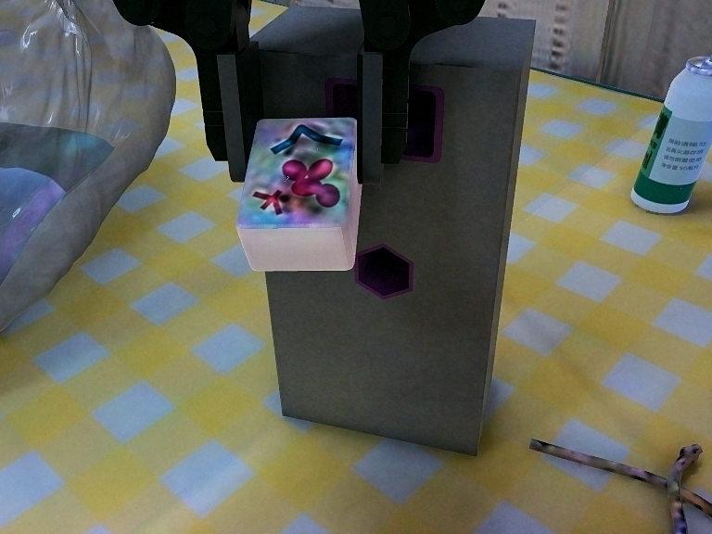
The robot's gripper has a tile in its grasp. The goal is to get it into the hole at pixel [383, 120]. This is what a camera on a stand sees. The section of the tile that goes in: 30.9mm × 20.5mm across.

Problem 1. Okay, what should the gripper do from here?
Tilt the tile's rear end 11° left and 17° up in the image, pivoting on its leading end. Shift the tile 19.9 mm right and 5.1 mm up in the image. Then push it straight in.
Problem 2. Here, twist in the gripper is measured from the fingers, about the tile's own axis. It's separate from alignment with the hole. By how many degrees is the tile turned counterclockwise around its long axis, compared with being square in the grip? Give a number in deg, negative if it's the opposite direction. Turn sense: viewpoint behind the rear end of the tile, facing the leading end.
3
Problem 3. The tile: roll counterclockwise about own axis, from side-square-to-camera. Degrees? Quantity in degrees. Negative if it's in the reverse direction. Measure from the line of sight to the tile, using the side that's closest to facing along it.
16
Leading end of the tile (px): (312, 141)
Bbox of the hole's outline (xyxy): [332, 83, 436, 158]
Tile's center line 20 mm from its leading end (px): (303, 189)
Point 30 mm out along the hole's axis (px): (355, 165)
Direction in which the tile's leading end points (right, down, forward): [0.08, -0.80, 0.59]
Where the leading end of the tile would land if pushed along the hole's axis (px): (321, 128)
